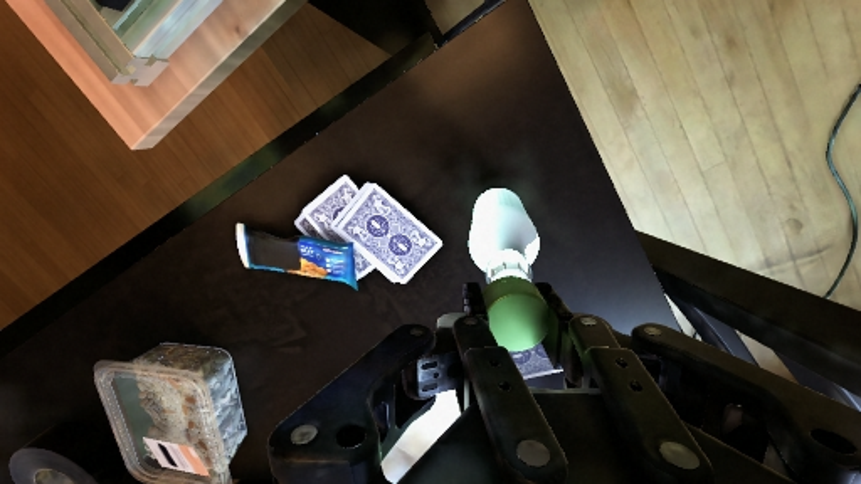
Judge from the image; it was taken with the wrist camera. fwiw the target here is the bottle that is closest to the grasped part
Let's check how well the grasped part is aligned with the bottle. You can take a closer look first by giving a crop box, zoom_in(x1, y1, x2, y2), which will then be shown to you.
zoom_in(410, 210, 580, 380)
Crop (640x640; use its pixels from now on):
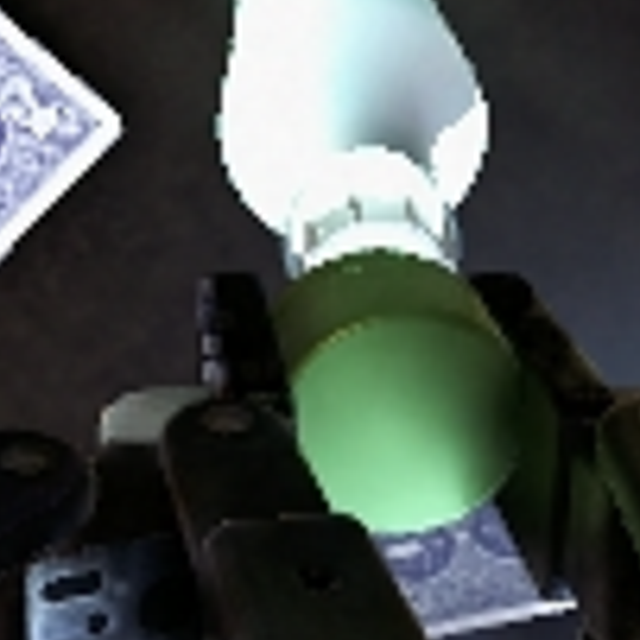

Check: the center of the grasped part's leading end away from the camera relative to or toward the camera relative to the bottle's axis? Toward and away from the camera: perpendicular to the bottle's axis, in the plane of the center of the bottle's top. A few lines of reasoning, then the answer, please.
Leading end at (374, 356), bottle at (377, 290)
Gap along the axis ≈ 31.6 mm
Pushed straight on, it lands at (357, 243)
Its miss has a component of 48.9 px toward the camera
Scale that way ≈ 6.54 px/mm
Offset = 48.9 / 6.54 = 7.5 mm
Answer: toward

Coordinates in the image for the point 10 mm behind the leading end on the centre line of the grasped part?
(391, 398)

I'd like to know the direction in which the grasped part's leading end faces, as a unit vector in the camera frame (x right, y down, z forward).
[0.03, -0.29, 0.96]

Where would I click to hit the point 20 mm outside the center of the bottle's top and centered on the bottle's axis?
(388, 361)

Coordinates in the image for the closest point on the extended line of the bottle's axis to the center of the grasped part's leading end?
(396, 410)

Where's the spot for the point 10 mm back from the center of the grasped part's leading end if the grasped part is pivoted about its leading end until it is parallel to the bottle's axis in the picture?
(381, 401)
